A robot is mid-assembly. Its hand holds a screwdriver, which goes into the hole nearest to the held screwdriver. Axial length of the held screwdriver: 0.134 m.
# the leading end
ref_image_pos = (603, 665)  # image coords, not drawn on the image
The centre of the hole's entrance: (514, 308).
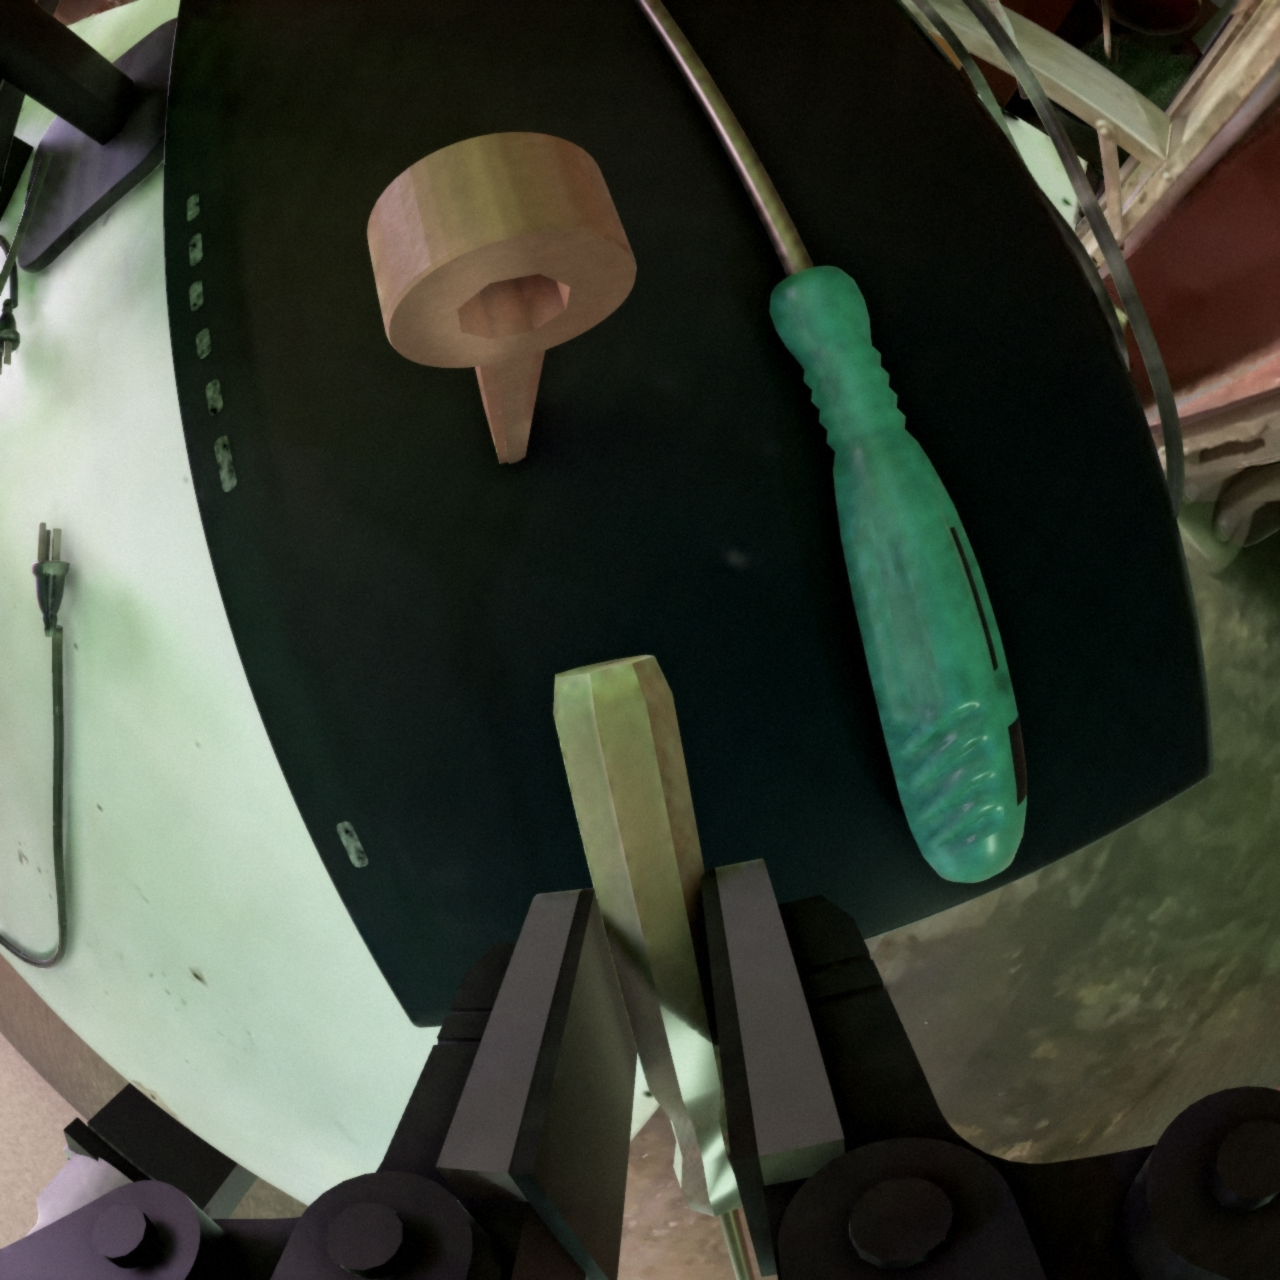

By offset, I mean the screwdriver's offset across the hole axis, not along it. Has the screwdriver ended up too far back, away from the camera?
No
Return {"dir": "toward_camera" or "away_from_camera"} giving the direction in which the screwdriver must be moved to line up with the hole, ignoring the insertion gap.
{"dir": "away_from_camera"}
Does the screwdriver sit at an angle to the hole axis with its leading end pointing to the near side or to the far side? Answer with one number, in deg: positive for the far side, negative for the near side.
1
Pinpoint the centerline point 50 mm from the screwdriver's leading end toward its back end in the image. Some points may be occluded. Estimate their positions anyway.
(694, 1073)
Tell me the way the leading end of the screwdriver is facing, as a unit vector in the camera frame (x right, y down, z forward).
[-0.20, -0.98, -0.04]
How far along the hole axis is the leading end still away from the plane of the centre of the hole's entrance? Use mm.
40 mm
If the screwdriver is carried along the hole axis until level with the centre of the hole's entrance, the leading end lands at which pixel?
(494, 298)
